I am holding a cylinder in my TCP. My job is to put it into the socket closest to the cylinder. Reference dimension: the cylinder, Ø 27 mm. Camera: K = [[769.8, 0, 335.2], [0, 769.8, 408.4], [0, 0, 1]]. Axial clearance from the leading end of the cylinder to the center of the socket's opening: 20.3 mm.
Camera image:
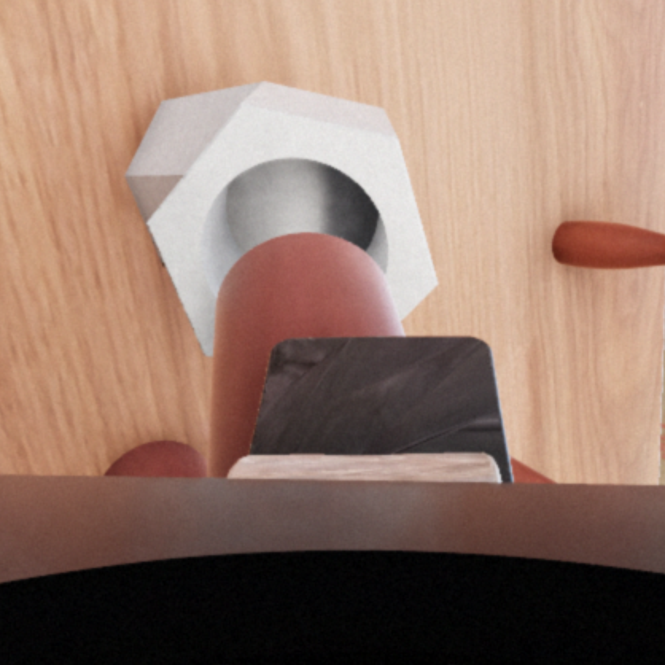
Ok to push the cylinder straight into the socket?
No. Tilt the cylinder's tail end 7.1° to the left and 9.2° nearer to the camera, pivoting on its leading end. Shift the cylinder 2.9 mm to the left and 2.9 mm nearer to the camera. Then guide it straight in.

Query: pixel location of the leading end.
(304, 313)

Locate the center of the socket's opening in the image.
(294, 255)

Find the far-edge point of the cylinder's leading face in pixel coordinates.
(292, 385)

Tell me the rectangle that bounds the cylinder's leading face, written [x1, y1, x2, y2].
[215, 231, 392, 385]

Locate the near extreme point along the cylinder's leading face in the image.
(318, 231)

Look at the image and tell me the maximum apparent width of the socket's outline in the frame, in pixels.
189

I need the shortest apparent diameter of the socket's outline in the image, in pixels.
182

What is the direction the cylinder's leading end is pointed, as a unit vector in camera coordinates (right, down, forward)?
[-0.10, -0.60, 0.79]

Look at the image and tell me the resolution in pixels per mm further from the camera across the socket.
5.6

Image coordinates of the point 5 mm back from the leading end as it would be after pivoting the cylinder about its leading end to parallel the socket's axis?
(303, 325)

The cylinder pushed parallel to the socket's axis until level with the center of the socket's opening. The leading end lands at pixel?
(309, 273)
